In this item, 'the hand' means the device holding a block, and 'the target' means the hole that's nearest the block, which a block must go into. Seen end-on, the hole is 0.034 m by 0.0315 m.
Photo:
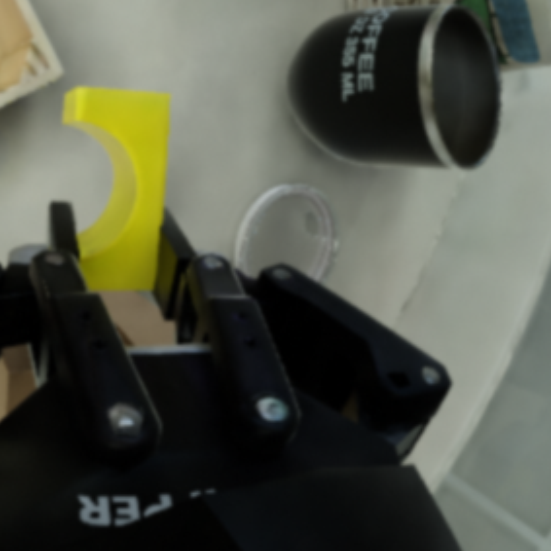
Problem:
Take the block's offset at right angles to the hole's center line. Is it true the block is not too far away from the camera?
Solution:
Yes
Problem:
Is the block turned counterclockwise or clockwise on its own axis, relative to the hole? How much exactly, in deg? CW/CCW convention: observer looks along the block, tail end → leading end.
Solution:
11° clockwise
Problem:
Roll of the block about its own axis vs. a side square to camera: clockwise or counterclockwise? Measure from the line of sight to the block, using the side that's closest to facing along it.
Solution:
Counterclockwise
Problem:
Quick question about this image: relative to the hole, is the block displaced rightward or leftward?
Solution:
It's displaced rightward.
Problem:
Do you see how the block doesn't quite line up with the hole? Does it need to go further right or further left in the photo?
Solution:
It needs to go further left.
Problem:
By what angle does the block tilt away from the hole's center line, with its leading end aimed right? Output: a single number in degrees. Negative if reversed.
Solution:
1
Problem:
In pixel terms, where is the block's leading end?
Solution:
(105, 277)
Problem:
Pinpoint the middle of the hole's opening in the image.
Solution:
(89, 335)
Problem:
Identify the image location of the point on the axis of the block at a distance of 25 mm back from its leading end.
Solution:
(110, 204)
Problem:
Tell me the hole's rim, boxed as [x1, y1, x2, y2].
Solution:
[40, 318, 136, 356]
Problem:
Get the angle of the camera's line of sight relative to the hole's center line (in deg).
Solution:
68
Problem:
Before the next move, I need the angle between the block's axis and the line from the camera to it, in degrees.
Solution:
75
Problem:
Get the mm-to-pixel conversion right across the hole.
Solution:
2.6
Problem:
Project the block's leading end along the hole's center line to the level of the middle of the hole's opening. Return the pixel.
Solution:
(96, 352)
